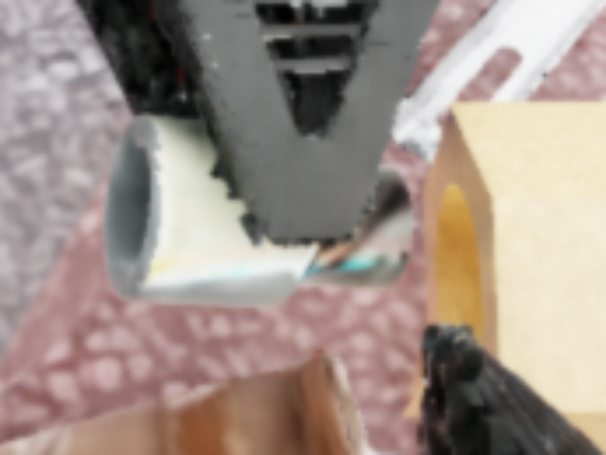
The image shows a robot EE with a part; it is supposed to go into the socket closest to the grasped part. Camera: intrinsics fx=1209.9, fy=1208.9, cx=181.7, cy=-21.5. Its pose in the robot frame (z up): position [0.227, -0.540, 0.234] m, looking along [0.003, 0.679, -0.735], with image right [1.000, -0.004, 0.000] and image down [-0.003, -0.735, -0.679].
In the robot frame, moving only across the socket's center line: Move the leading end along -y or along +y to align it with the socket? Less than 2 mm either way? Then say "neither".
-y
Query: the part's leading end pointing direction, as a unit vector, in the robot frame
[0.94, 0.11, -0.33]
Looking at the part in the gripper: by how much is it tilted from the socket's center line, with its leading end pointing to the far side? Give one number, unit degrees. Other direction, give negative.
20
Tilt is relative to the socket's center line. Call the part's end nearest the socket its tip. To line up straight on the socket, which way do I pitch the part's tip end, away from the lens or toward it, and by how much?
Toward the lens, 20°
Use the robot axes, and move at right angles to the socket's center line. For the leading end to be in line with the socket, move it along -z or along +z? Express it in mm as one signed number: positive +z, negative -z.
-5.1
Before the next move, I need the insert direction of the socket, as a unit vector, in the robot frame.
[1.00, 0.00, 0.00]
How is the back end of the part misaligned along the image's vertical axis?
Tilted up
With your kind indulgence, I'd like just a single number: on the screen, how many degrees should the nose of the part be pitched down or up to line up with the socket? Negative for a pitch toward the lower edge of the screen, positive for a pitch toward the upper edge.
+4°
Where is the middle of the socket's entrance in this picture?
(456, 285)
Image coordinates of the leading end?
(385, 227)
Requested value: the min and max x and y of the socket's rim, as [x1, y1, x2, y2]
[435, 183, 482, 390]
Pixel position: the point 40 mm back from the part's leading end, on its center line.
(146, 206)
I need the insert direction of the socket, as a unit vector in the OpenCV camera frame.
[1.00, 0.00, 0.00]
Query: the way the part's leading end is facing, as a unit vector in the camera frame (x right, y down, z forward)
[0.94, 0.14, 0.31]
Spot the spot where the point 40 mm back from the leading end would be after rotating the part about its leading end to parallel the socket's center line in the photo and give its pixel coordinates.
(133, 228)
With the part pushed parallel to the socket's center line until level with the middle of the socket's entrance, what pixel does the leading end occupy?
(454, 226)
